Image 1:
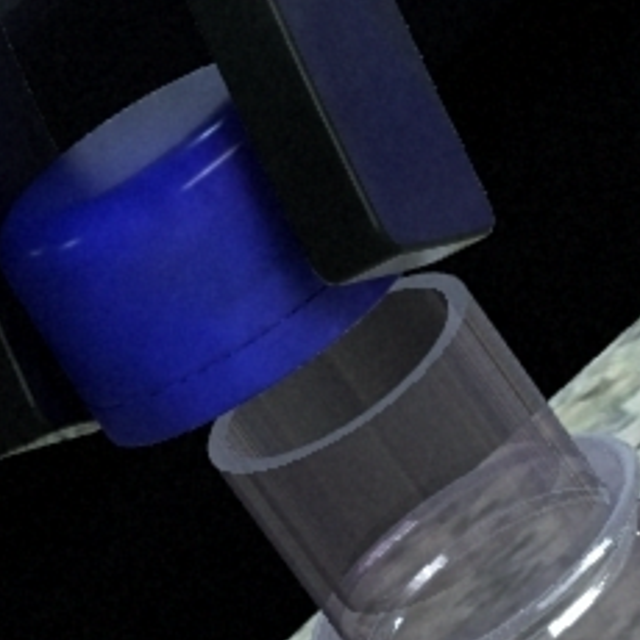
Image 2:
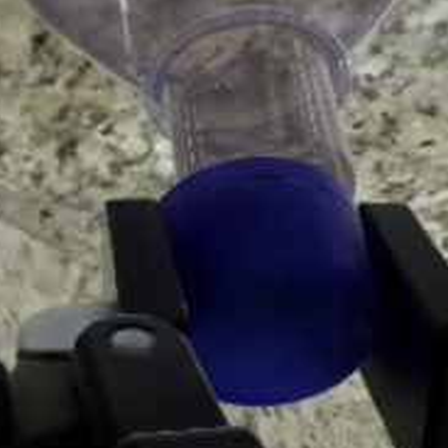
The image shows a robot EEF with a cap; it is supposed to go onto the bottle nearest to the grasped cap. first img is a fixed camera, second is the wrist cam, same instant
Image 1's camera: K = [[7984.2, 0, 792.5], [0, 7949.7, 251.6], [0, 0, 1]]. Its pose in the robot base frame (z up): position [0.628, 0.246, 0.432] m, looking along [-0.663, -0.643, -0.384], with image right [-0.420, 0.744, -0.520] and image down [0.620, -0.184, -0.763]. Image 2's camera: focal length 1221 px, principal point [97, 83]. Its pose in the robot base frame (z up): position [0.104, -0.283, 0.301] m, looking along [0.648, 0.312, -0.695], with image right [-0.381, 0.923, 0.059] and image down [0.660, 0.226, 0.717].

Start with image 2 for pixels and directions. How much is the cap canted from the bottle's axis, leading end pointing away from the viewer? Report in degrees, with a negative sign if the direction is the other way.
7
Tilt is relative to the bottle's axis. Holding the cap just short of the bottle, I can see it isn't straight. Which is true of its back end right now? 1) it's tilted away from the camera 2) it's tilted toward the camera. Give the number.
2
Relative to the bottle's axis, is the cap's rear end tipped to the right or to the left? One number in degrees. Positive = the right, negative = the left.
0
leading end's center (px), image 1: [263, 338]
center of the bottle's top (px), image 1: [337, 372]
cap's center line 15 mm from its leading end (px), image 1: [162, 191]
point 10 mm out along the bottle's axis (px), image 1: [270, 279]
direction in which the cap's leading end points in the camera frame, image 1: [0.53, 0.80, 0.27]
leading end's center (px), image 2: [250, 234]
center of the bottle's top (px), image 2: [267, 194]
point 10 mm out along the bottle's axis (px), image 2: [278, 252]
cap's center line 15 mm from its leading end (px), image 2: [265, 318]
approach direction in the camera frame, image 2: [-0.06, -0.72, 0.69]
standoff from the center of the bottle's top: 6.0 mm
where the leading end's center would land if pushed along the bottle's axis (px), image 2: [244, 200]
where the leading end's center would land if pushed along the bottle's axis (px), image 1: [303, 394]
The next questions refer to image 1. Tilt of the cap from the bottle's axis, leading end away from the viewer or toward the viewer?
toward
